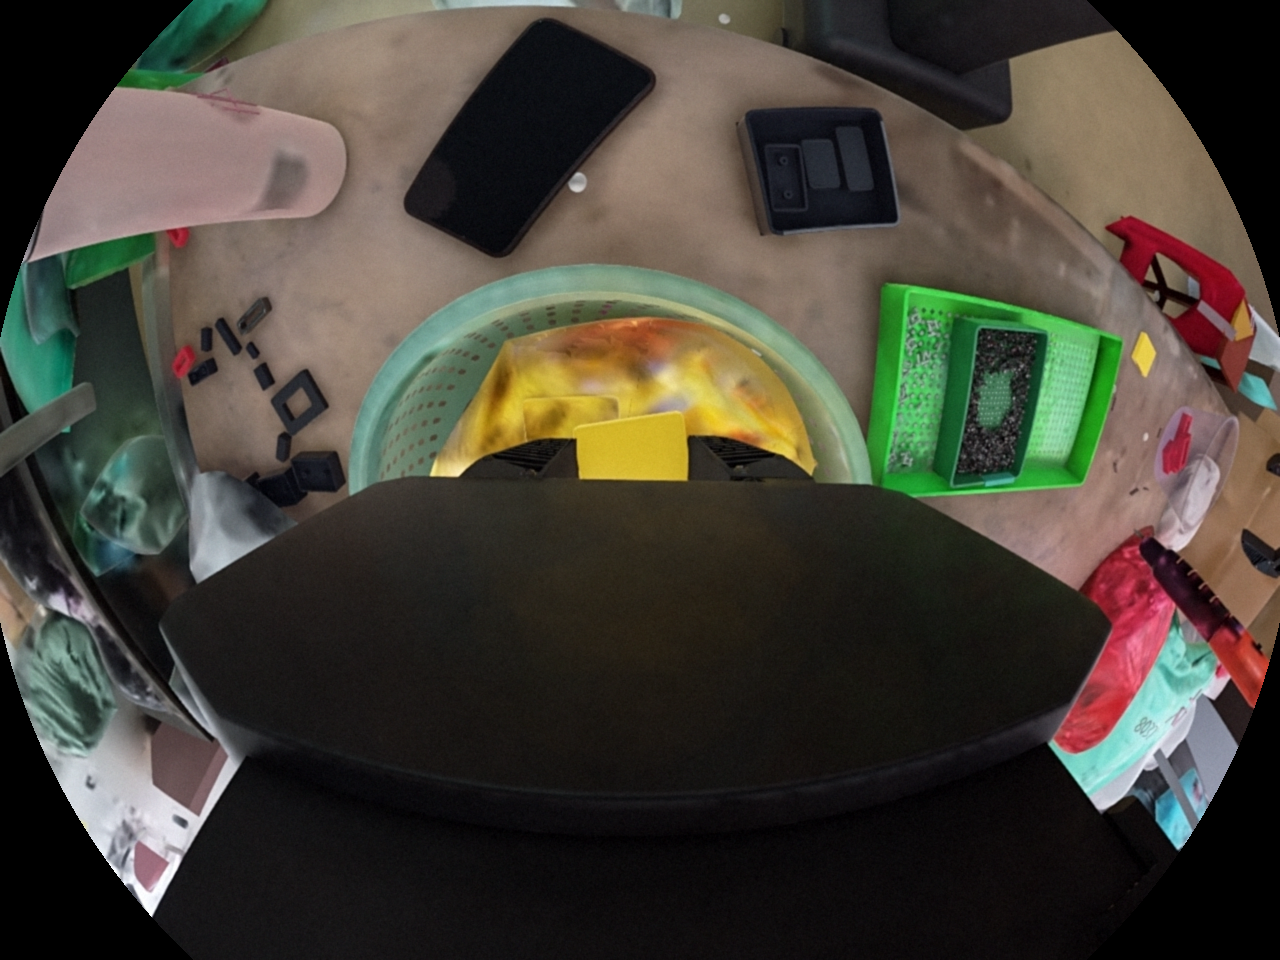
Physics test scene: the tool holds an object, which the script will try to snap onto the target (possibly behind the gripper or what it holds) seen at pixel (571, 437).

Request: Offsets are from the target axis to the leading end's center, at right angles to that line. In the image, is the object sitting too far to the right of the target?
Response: Yes

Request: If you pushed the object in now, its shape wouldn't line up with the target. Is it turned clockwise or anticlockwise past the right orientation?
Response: It's turned anticlockwise past it.

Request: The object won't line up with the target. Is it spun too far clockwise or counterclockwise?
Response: It's spun 7° too far counterclockwise.

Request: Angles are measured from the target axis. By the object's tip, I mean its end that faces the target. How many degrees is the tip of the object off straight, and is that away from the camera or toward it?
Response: 14°, away from the camera

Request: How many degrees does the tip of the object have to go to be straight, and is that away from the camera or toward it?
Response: 14°, toward the camera

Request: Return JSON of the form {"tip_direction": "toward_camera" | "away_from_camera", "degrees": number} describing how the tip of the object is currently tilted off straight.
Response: {"tip_direction": "away_from_camera", "degrees": 14}

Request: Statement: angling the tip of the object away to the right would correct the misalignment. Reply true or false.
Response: false
